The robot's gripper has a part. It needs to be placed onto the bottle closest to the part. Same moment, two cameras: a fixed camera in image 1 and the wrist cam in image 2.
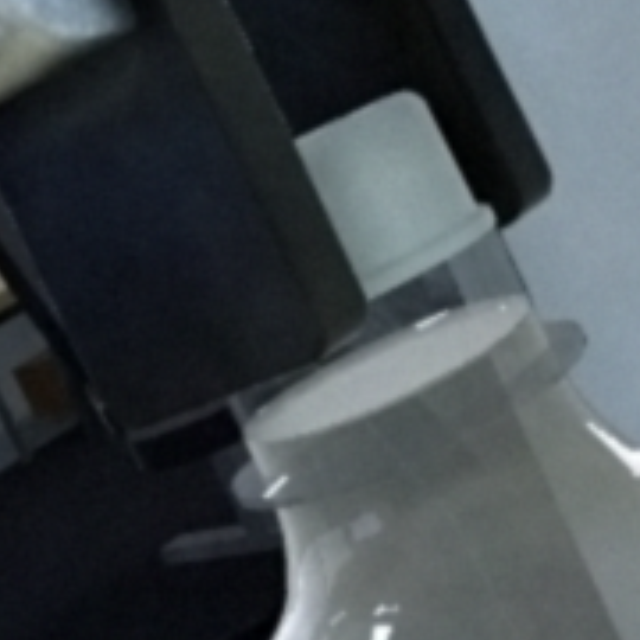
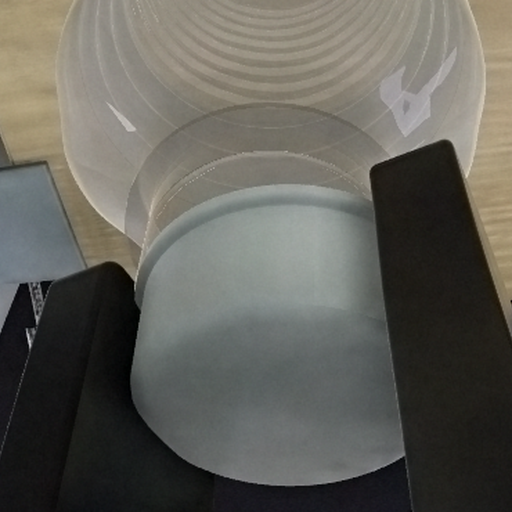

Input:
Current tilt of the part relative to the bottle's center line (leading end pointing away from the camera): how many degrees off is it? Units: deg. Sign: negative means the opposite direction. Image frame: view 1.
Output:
-4
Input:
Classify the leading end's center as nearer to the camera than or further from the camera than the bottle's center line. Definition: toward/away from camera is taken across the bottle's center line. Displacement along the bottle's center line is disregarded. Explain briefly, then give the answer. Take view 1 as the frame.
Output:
View 1: leading end at (330, 300), bottle at (386, 367)
View 2: leading end at (290, 306), bottle at (269, 259)
Let g be the gap along the axis, d the offset away from view 1's camera, and s the offset to the right in view 1
s ≈ -1.7 mm
In view 1 it looks 6.6 mm out along the axis: 0.98 g + 0.19 d = 6.6
In view 2 it looks 4.4 mm out along the axis: 0.63 g + 0.68 d - 0.38 s = 4.4
Solving: g = 6.9 mm, d = -0.9 mm
Answer: nearer
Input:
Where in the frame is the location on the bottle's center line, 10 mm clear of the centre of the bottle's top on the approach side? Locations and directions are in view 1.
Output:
(332, 254)
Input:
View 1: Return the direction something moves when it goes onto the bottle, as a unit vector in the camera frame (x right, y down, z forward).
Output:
[0.43, 0.89, 0.17]
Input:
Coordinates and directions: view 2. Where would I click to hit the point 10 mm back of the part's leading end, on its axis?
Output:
(290, 392)
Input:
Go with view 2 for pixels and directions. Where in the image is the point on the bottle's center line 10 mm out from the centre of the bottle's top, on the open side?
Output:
(270, 329)
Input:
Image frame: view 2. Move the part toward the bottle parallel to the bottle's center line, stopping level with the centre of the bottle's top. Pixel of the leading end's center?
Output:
(288, 259)
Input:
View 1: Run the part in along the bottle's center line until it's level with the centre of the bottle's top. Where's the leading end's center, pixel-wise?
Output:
(367, 378)
